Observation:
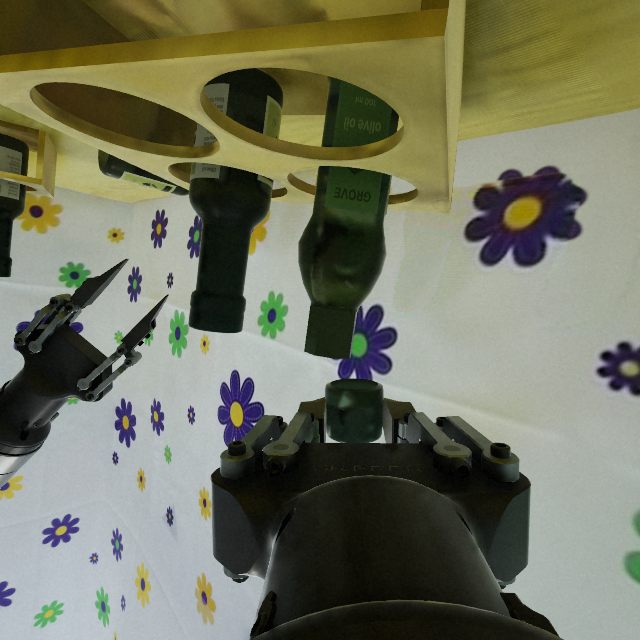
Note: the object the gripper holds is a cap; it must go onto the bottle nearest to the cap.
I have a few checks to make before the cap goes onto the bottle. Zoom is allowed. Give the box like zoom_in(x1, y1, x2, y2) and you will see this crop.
zoom_in(250, 310, 430, 490)
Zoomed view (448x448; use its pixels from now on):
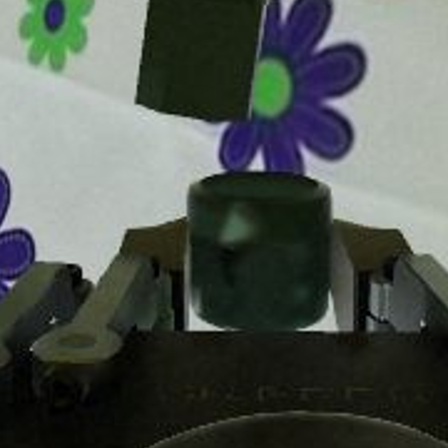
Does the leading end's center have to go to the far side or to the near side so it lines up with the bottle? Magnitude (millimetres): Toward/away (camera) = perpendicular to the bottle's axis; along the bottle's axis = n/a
Hard to tell from this view: somewhere between 3 mm to the near side and 11 mm to the far side. A closer look or another angle would help.
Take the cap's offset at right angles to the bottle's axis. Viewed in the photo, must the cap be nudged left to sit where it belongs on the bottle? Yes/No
Yes
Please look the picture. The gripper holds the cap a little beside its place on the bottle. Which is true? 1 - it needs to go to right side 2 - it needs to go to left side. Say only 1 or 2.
2
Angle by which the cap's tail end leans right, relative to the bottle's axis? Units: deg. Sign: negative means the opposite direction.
+8
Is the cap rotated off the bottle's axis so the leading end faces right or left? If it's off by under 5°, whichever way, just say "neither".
left
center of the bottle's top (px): (193, 109)
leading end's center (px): (259, 182)
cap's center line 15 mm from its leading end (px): (259, 250)
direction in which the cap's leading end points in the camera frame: [-0.01, -1.00, -0.07]
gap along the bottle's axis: 14 mm
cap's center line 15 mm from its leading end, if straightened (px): (249, 249)
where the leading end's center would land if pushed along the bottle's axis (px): (268, 120)
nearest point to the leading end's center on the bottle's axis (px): (185, 171)
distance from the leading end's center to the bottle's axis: 16 mm
